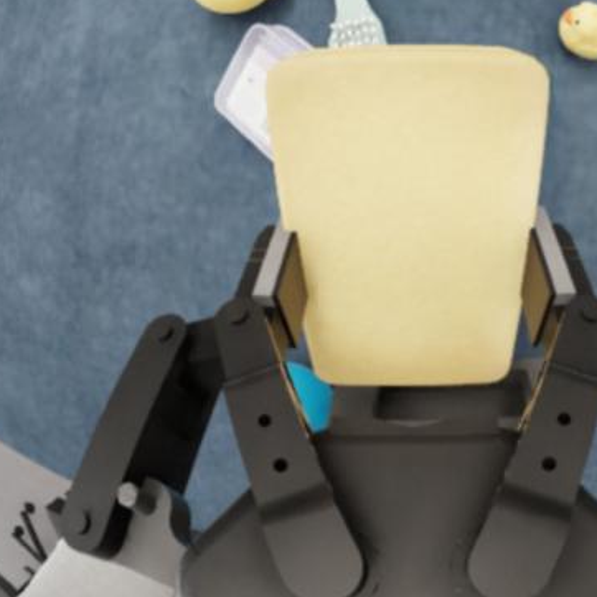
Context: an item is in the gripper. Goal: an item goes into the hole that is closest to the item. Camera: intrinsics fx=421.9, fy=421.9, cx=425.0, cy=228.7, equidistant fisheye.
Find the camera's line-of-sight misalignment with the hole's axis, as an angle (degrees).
42 degrees
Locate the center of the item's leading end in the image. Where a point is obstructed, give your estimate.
[411, 360]
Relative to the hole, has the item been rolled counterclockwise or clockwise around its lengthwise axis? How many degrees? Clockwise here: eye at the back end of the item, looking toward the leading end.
counterclockwise, 1 degree
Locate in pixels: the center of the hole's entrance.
[454, 394]
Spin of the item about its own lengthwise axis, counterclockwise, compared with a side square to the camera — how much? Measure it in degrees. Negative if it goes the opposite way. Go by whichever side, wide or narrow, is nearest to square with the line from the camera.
-1
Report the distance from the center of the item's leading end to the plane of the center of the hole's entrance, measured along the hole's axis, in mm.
30.3 mm
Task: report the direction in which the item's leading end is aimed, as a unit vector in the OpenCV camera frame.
[0.00, 0.88, 0.48]
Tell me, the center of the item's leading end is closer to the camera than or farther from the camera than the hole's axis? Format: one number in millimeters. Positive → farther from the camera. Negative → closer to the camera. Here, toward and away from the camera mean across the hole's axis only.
-9.9
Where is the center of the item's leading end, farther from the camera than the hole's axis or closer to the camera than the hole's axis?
closer
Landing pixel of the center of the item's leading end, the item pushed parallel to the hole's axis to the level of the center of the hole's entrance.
[413, 410]
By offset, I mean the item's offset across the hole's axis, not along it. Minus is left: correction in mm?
17.7 mm
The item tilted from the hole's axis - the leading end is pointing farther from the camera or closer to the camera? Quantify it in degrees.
farther, 3 degrees
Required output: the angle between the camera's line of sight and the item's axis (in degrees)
43 degrees
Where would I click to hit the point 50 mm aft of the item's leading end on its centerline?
[409, 249]
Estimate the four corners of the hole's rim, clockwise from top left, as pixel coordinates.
[376, 371], [526, 368], [539, 414], [371, 419]
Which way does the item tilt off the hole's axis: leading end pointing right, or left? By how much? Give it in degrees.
0 degrees
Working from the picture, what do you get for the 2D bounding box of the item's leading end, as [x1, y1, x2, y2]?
[324, 334, 499, 386]
